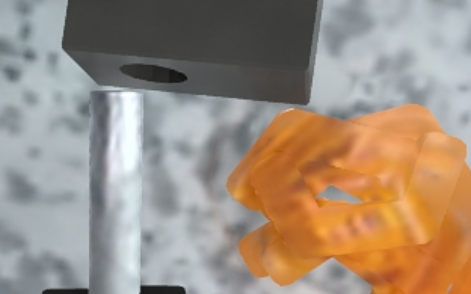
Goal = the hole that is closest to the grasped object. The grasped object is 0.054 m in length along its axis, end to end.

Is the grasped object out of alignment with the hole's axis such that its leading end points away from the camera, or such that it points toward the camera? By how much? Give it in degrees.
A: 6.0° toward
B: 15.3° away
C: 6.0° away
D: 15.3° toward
D

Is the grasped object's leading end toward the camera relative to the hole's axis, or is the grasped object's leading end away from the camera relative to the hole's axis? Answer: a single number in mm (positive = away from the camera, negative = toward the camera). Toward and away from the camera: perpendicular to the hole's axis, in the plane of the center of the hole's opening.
0

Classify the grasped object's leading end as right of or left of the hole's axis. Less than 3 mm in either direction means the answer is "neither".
left

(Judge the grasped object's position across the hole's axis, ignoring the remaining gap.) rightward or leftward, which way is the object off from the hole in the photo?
leftward

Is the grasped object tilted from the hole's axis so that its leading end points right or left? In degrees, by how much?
left, 7.3°

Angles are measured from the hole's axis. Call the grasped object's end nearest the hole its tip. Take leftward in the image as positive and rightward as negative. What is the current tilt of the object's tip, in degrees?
7.3°

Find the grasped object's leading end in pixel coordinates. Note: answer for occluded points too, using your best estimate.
[116, 92]

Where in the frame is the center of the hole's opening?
[153, 73]

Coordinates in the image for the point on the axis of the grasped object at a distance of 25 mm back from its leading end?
[114, 255]

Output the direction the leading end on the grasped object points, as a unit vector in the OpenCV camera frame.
[0.03, -0.97, -0.24]

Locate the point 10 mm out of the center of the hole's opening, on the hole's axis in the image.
[143, 140]

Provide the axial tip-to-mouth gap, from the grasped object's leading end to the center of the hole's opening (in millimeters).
3 mm

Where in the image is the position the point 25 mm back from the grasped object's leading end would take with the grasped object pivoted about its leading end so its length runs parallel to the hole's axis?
[92, 258]

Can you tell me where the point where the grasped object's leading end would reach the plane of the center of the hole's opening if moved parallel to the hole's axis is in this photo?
[120, 69]

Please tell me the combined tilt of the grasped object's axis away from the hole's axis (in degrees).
16.9°
